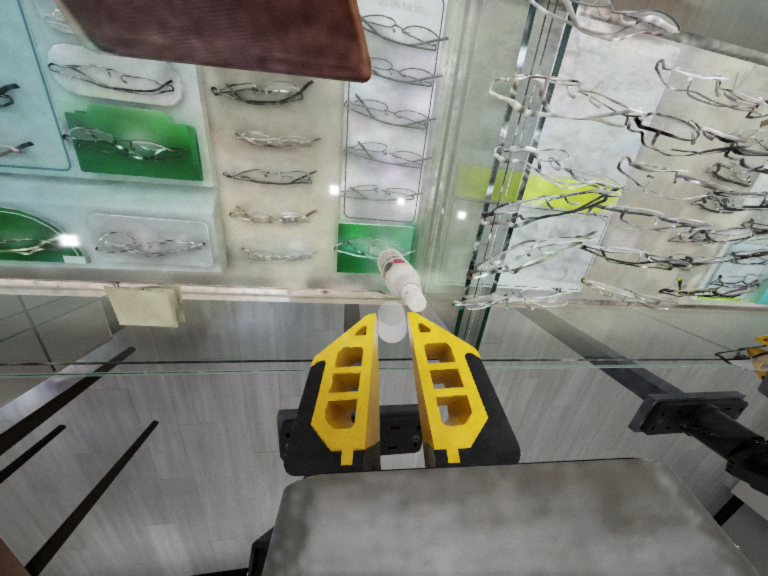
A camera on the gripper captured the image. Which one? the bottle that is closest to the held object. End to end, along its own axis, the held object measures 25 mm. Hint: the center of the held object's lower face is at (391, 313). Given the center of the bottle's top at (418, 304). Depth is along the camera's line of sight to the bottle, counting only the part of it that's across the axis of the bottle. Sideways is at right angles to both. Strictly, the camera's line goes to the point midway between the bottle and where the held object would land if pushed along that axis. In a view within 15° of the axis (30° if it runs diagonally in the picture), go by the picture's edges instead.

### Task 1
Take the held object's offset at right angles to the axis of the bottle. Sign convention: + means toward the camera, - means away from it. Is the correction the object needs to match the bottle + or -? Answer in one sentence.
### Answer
The correction is -.

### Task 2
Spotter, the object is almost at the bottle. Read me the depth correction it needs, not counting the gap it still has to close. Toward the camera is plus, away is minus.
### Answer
-11.8 mm

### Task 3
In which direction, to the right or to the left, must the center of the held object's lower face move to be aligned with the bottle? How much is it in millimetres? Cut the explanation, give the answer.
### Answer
right, 18.0 mm

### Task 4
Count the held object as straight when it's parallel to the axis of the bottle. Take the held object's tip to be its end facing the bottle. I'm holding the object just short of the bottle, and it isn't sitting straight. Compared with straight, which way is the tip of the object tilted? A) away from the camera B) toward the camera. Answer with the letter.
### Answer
A

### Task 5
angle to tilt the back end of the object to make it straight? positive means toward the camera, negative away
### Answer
-10°

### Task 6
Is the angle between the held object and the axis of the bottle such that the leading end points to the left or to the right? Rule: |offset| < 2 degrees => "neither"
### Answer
right
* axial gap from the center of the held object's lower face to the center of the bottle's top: 15.9 mm
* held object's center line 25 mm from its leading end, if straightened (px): (399, 335)
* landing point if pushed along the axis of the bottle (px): (387, 302)
